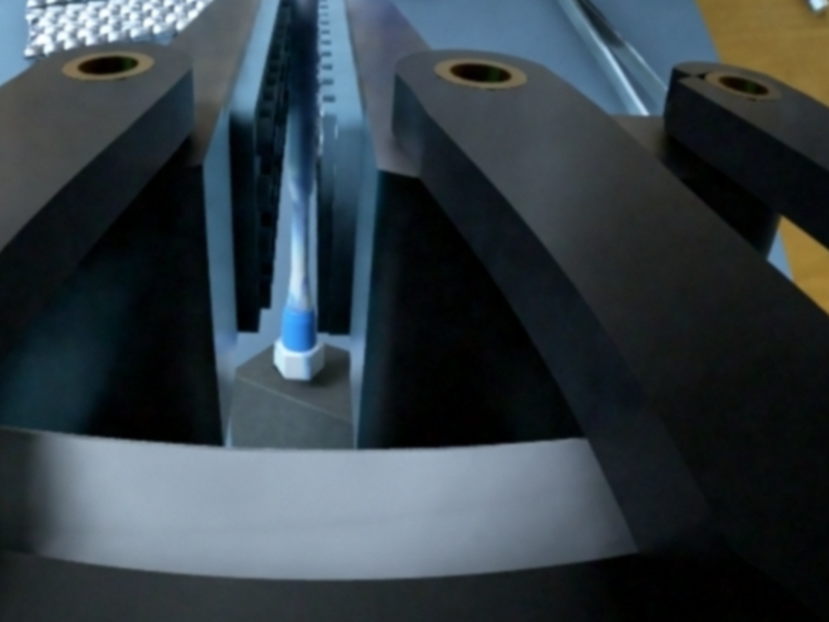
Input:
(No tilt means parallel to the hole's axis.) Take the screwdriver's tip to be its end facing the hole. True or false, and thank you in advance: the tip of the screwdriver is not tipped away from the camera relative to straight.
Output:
False
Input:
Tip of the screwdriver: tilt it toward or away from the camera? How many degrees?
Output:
Toward, 7.5°
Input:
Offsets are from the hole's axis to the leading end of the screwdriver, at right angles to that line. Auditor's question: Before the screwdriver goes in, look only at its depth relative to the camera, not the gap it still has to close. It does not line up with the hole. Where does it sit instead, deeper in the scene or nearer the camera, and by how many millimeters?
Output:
Nearer the camera, 6.9 mm
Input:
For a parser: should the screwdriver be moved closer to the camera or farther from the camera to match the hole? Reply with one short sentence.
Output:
It should be moved farther from the camera.
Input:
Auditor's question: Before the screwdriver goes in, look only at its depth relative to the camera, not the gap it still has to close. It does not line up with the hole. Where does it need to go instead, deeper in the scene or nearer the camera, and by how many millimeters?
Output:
Deeper in the scene, 6.9 mm
